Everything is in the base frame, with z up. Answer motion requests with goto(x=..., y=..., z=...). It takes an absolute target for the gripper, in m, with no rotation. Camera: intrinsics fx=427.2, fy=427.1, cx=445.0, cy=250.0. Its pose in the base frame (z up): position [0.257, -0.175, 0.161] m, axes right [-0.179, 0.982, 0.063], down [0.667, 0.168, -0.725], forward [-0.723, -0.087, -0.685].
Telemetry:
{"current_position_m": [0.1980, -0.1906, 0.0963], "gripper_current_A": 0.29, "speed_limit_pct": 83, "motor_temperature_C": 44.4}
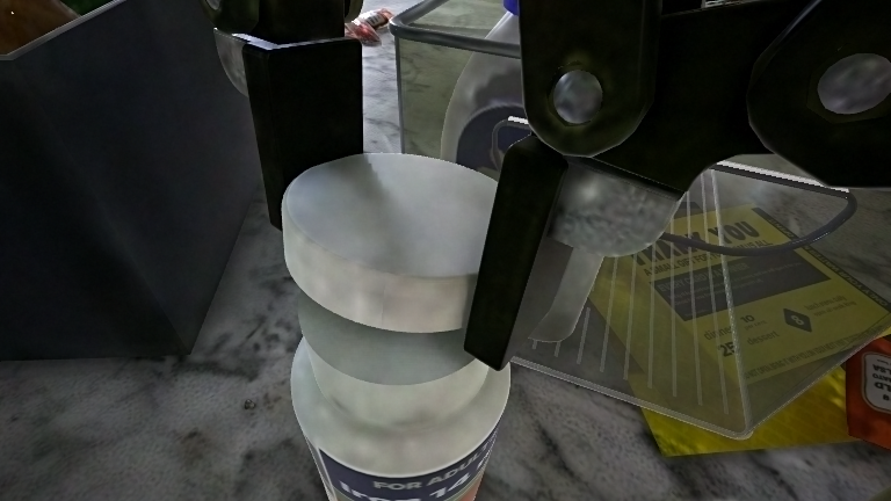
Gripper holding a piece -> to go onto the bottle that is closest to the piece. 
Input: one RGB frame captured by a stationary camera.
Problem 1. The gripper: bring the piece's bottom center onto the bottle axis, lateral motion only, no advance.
goto(x=0.2036, y=-0.1904, z=0.0963)

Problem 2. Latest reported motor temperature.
44.4 C

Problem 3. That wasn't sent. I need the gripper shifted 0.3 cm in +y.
goto(x=0.1980, y=-0.1876, z=0.0963)
